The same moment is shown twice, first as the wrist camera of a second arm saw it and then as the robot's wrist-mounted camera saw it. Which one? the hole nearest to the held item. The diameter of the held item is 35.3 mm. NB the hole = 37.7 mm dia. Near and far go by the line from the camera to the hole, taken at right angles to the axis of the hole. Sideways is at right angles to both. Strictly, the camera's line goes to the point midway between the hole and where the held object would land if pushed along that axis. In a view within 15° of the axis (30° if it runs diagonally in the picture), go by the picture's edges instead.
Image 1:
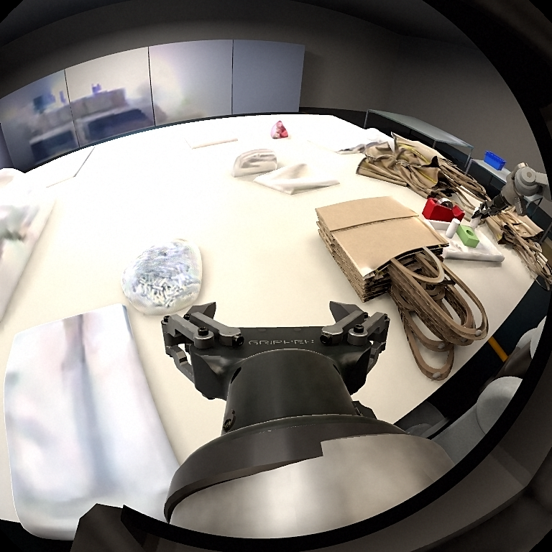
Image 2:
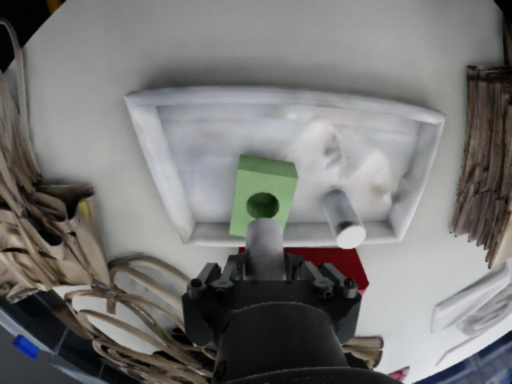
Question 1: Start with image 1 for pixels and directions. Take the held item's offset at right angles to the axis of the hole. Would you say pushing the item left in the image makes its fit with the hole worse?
Yes
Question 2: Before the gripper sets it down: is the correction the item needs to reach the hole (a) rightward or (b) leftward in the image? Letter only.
a
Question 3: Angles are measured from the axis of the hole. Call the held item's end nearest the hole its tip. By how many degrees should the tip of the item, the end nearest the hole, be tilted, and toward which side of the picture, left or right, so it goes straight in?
8° to the left
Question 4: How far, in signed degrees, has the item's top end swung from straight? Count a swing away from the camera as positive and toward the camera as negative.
+5°
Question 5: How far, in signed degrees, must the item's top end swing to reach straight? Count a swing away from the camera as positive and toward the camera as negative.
-5°
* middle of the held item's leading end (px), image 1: (473, 225)
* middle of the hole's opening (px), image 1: (469, 232)
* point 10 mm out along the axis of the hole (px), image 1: (471, 231)
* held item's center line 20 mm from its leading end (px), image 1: (474, 221)
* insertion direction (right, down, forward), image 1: [-0.06, 0.68, 0.73]
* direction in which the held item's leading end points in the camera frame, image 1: [-0.04, 0.79, 0.61]
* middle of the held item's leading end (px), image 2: (263, 228)
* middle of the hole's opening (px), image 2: (262, 206)
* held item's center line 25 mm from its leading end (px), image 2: (264, 247)
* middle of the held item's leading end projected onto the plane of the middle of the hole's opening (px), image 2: (263, 208)
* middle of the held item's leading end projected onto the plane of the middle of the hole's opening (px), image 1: (469, 232)
